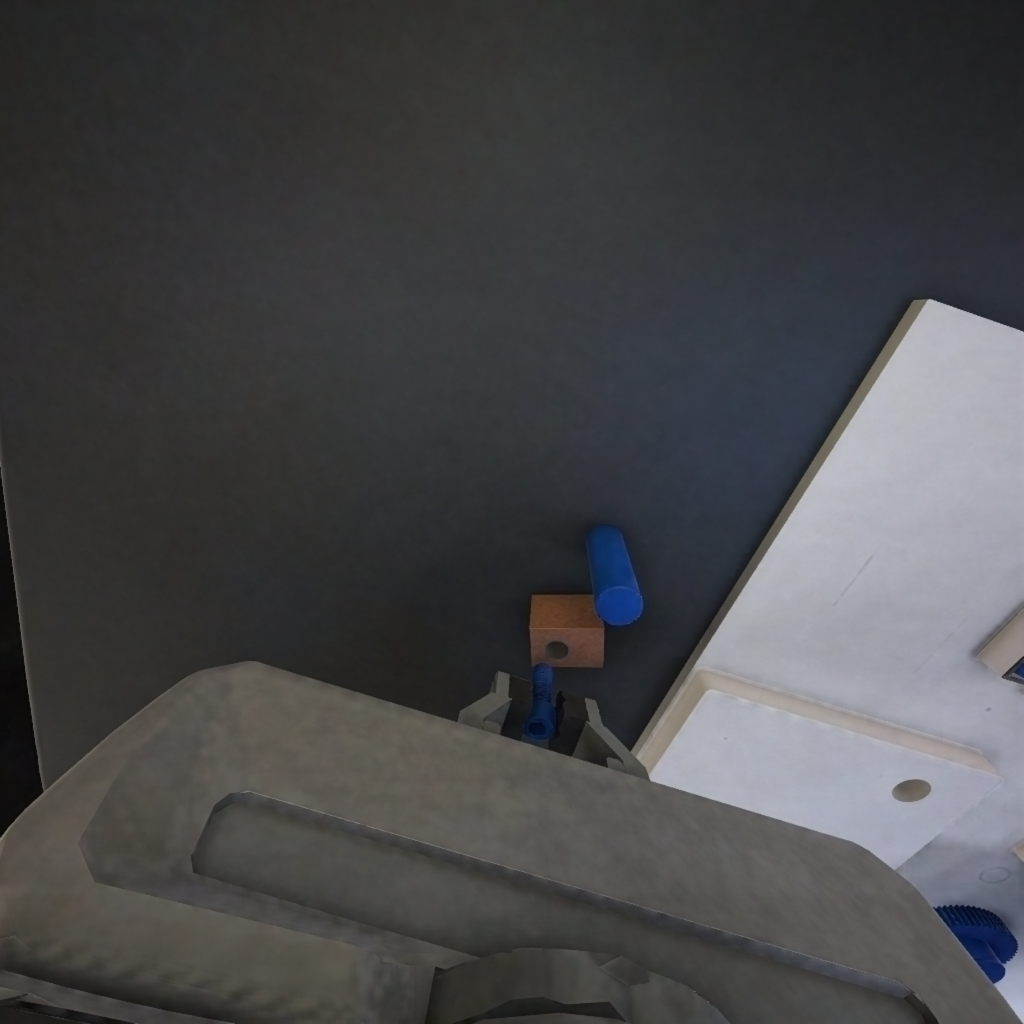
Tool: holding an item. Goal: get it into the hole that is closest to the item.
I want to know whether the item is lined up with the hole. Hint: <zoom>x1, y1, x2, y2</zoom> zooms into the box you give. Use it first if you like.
<zoom>490, 630, 600, 740</zoom>
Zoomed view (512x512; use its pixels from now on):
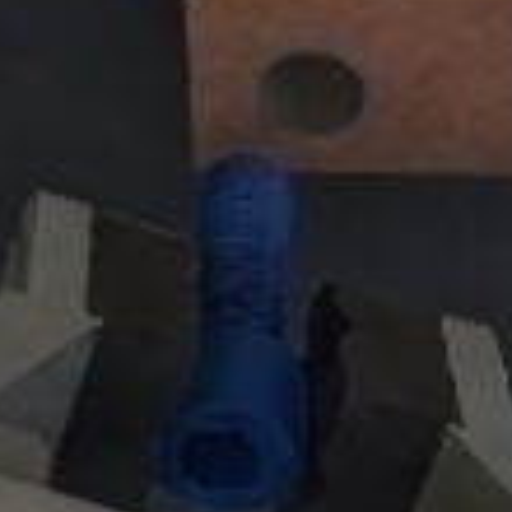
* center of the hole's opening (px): x=311, y=94
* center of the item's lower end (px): x=248, y=185
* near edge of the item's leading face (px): x=247, y=152
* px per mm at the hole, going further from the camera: 8.4
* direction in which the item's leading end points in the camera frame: [0.11, -0.46, 0.88]
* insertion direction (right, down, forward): [0.09, -0.40, 0.91]
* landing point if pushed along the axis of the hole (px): x=249, y=133
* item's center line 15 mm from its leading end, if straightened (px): x=244, y=314

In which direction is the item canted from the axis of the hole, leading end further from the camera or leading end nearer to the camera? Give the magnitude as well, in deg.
4° nearer

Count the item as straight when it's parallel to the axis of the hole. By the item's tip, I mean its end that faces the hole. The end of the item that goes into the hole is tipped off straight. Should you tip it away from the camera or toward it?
away

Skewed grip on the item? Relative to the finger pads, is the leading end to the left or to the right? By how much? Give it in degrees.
0°

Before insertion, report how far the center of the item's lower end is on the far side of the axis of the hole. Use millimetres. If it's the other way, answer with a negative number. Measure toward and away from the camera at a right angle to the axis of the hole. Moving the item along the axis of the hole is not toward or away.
5.0

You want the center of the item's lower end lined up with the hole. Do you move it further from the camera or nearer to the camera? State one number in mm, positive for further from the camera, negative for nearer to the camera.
-5.0

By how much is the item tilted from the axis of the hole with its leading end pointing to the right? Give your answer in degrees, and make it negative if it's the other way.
2

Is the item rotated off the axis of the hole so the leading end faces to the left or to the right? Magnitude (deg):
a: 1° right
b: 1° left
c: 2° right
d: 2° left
c
